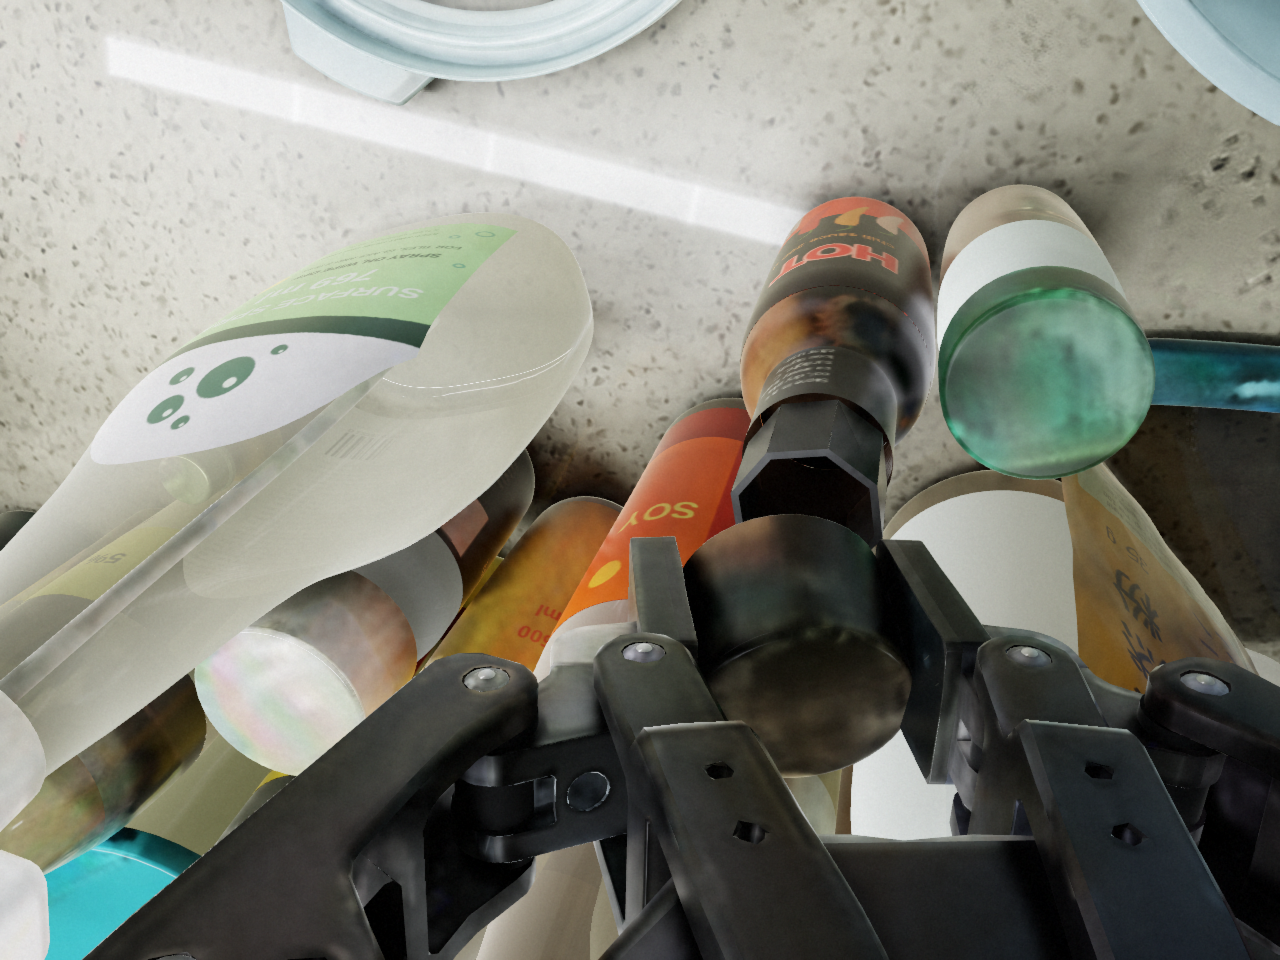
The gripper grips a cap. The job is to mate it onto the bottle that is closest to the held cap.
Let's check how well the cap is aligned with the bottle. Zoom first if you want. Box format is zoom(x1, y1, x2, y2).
zoom(560, 430, 1010, 880)
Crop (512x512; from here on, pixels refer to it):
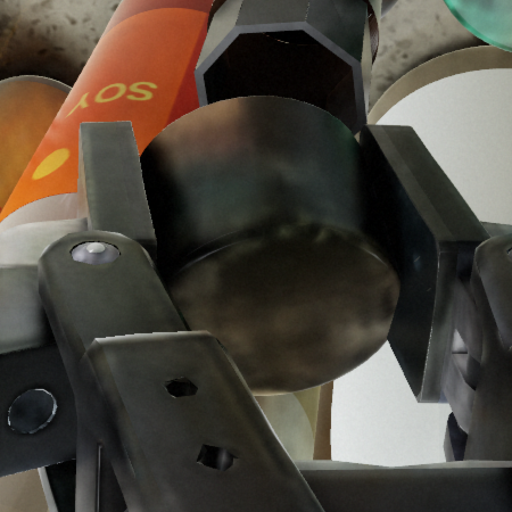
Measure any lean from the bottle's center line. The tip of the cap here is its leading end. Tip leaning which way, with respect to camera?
Toward the camera.
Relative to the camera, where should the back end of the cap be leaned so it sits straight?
Toward the camera
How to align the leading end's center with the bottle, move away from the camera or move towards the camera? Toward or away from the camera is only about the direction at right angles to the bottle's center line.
towards
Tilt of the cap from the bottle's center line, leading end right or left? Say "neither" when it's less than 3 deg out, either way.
left
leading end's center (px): (247, 183)
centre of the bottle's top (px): (279, 96)
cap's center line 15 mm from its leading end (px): (262, 263)
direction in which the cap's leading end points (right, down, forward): [-0.03, -0.62, 0.78]
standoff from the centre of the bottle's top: 23.7 mm
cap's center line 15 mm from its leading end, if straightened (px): (232, 246)
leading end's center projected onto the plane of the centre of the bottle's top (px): (265, 102)
